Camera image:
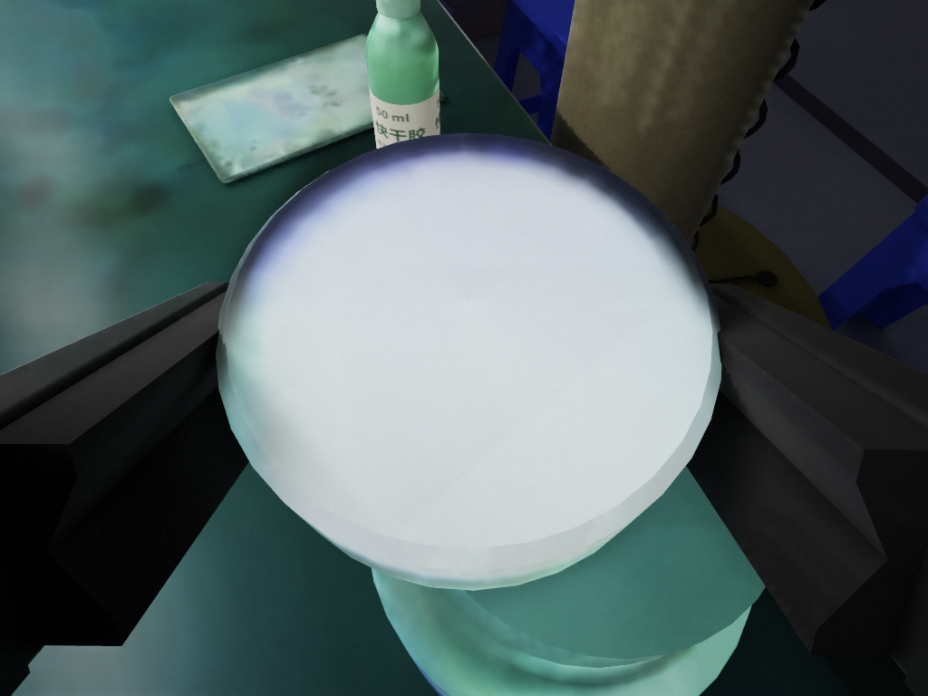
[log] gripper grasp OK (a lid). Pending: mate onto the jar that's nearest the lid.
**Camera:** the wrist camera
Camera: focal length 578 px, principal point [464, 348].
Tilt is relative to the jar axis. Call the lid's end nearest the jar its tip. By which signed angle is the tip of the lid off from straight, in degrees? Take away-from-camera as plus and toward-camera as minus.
+4°
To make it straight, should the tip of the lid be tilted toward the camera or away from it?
The tip should be tilted 4° toward the camera.
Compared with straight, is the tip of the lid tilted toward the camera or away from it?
The tip is tilted 4° away from the camera.
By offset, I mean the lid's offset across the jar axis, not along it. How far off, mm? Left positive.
22.4 mm
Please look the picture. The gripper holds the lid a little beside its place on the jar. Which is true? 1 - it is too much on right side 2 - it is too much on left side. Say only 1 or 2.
2
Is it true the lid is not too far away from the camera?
No
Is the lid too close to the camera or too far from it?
Too far
